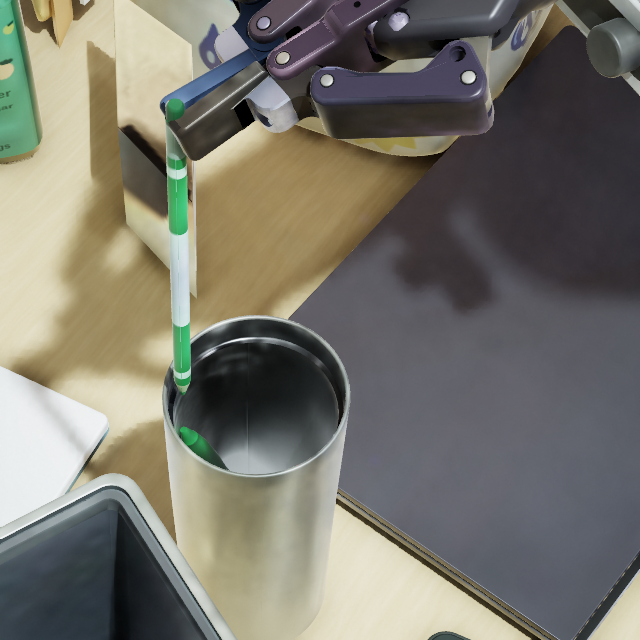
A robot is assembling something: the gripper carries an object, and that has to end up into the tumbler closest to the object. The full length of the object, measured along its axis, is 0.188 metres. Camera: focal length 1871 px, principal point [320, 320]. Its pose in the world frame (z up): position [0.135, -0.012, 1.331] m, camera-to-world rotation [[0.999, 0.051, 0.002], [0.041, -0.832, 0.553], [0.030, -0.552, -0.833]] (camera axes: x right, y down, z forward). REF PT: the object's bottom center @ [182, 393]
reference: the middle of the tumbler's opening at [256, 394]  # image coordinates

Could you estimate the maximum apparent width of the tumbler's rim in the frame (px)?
179 px
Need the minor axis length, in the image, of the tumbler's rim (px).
154 px
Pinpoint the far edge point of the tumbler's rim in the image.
[253, 318]
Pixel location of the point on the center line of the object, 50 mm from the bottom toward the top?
[181, 328]
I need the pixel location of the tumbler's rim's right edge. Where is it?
[346, 391]
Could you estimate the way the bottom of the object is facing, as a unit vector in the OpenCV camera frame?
[-0.05, 0.56, 0.83]
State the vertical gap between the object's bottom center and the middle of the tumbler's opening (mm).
0 mm
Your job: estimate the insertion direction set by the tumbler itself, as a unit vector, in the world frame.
[0.00, 0.00, -1.00]
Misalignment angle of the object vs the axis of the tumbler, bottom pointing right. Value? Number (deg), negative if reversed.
-1.0
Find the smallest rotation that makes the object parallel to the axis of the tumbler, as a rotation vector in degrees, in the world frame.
[0, -1, 0]
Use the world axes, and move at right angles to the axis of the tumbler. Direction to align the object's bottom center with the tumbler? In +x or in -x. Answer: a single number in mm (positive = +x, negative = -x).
31
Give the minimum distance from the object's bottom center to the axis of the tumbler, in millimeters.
31 mm
